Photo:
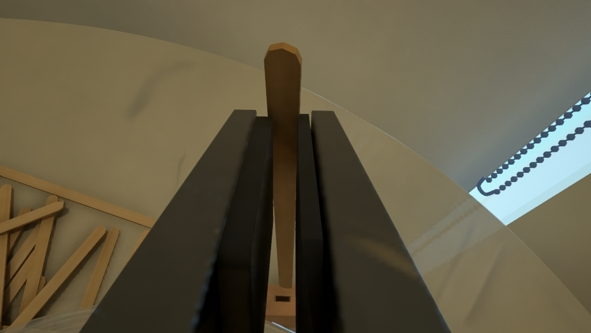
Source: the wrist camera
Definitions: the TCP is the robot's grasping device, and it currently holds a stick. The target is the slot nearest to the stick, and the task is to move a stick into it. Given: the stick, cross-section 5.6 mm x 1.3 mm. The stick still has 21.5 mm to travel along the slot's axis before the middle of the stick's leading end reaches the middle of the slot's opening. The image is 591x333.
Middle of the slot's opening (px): (282, 298)
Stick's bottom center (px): (285, 286)
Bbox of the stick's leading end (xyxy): [280, 284, 291, 289]
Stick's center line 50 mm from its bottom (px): (285, 249)
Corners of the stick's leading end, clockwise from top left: (281, 284), (291, 286), (290, 289), (280, 287)
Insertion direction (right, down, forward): [-0.21, 0.52, 0.83]
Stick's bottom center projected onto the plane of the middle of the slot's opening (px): (277, 298)
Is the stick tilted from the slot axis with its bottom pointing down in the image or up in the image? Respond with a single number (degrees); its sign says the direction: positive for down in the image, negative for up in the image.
-1.4
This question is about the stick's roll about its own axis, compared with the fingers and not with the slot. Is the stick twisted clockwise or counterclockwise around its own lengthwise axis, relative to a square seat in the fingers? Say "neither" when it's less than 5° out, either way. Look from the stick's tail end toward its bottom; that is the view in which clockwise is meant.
Clockwise
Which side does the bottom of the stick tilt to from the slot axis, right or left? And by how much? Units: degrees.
Right, 11.3°
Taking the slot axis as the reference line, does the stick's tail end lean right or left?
Left
